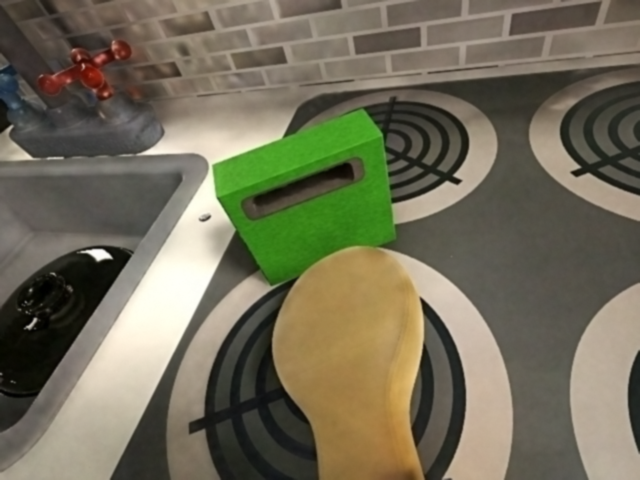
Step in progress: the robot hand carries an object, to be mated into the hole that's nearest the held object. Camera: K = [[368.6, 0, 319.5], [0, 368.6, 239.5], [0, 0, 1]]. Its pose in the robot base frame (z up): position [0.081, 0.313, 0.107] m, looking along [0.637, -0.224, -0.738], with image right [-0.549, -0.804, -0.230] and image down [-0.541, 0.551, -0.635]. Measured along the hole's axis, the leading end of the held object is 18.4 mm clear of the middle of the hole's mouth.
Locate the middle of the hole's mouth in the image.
(303, 189)
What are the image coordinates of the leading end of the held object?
(333, 257)
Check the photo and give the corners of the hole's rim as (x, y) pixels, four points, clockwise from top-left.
(249, 198), (351, 160), (355, 180), (259, 217)
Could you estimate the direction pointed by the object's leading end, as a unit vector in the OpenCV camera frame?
[-0.07, -0.56, 0.82]
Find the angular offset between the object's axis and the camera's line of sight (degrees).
38
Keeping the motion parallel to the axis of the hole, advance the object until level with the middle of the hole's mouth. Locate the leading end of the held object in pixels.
(319, 222)
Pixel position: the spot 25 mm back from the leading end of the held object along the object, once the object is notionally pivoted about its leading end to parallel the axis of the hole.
(357, 318)
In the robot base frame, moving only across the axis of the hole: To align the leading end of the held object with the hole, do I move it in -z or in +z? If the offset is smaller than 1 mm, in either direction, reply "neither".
+z
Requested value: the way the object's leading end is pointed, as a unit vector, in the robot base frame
[0.87, -0.44, -0.23]
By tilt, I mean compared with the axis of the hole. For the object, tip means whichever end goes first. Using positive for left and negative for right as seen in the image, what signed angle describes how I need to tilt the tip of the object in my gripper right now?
7°
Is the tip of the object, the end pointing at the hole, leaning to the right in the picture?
Yes
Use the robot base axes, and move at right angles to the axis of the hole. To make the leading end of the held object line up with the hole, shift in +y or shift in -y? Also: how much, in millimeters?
1 mm +y
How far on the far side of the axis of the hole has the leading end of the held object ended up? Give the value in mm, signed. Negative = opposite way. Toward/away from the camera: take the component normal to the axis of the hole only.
+18
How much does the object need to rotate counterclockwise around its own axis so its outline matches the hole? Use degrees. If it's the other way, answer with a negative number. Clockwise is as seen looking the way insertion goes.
-13
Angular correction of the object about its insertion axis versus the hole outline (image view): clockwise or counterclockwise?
clockwise
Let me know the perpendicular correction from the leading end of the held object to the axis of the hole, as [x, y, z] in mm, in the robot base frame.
[0.4, 1.2, 17.8]
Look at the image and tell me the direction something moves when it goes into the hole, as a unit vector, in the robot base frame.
[0.95, -0.32, 0.00]
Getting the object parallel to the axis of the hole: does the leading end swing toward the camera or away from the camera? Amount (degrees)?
14 degrees toward
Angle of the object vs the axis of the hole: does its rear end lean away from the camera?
no
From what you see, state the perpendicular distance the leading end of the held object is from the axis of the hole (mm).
18
